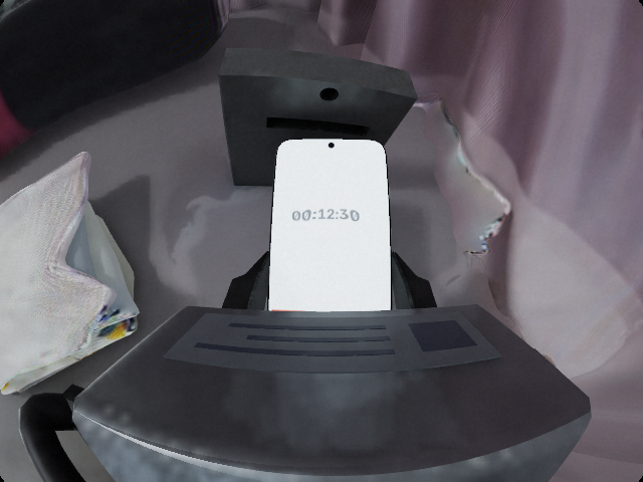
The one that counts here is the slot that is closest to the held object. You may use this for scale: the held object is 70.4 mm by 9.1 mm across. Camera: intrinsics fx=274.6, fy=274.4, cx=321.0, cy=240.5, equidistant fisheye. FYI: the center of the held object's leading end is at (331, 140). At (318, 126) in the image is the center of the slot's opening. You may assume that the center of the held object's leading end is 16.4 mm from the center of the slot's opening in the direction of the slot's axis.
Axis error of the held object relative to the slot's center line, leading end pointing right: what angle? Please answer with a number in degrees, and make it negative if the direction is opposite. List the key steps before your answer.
Leading end at (331, 140)
50 mm back along its center line: (330, 214)
If it were straight, that would be at (336, 211)
The difference has a component of 5.8 px left
At about 1.72 px/mm, that's 5.8 / 1.72 = 3.4 mm
Its back end leans asin(3.4 / 50) = 4° that way, so its leading end points right
Answer: 4
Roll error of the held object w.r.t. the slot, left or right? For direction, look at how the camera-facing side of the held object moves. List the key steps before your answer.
Across its leading end, its midline runs from (285, 141) to (376, 142)
Matched to the slot, that would run from (285, 135) to (373, 147)
So it's rolled about 14° left
Answer: Left
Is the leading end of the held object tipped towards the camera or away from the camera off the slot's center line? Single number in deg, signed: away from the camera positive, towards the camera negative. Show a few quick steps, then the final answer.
If it were straight, the held object would be seen about 54° from end-on
It's seen about 59° from end-on
Its back end leans 59 - 54 = 5° away from the camera, so its leading end points towards the camera
Answer: -5
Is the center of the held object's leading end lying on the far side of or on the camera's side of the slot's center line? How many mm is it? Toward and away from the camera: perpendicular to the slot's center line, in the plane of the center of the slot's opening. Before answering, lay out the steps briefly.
Leading end at (331, 140), slot at (318, 126)
Gap along the axis ≈ 16.4 mm
Pushed straight in, it lands at (329, 122)
Its miss has a component of 3.2 px towards the camera
Scale that way ≈ 0.91 px/mm
Offset = 3.2 / 0.91 = 3.5 mm
Answer: Camera's side, 3.5 mm
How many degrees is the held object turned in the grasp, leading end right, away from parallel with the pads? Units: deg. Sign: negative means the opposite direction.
0
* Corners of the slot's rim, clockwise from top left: (266, 117), (371, 127), (365, 136), (265, 127)
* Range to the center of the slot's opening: 19.5 cm
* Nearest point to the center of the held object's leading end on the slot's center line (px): (319, 144)
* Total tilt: 7 degrees
